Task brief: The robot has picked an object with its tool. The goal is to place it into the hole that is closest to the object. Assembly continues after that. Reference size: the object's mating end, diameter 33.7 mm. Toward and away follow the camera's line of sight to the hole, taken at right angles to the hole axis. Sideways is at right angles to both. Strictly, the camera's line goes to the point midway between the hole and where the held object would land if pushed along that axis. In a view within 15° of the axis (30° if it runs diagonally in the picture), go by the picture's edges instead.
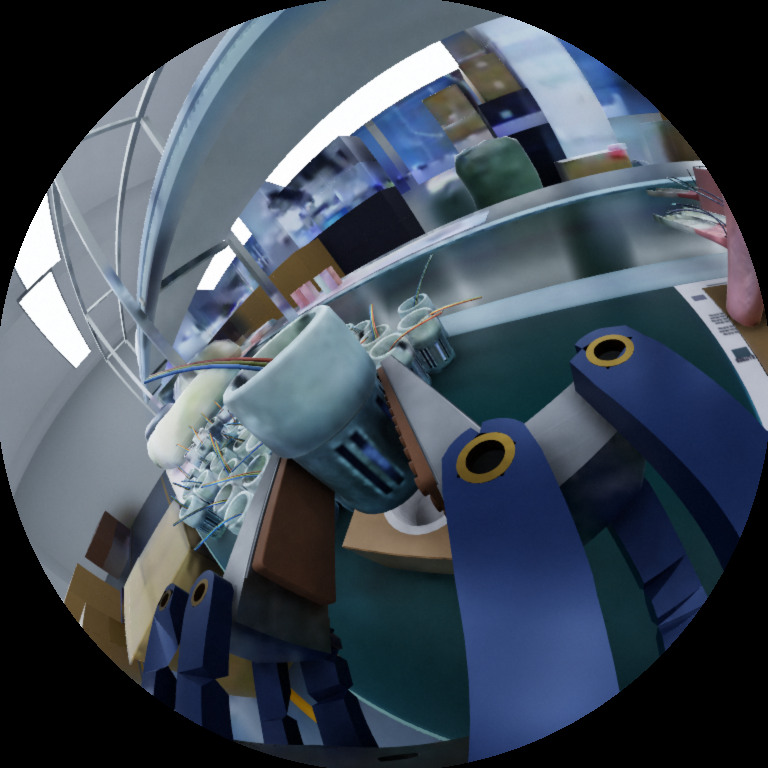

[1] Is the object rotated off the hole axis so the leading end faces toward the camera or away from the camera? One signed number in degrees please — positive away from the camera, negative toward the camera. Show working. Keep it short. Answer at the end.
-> Leading end at (385, 468)
50 mm back along its center line: (277, 355)
If it were straight, that would be at (276, 356)
The difference has a component of 0.1 px away from the camera
At about 0.68 px/mm, that's 0.1 / 0.68 = 0.1 mm
Its rear end leans asin(0.1 / 50) = 0° that way
Final answer: 0
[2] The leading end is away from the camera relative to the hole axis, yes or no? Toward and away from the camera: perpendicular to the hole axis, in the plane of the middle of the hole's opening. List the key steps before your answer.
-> Leading end at (385, 468), hole at (423, 489)
Gap along the axis ≈ 33.9 mm
Pushed straight in, it lands at (428, 507)
Its miss has a component of 16.9 px toward the camera
Scale that way ≈ 1.83 px/mm
Offset = 16.9 / 1.83 = 9.2 mm
Final answer: no
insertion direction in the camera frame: [0.53, 0.69, 0.49]
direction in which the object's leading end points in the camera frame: [0.53, 0.70, 0.48]
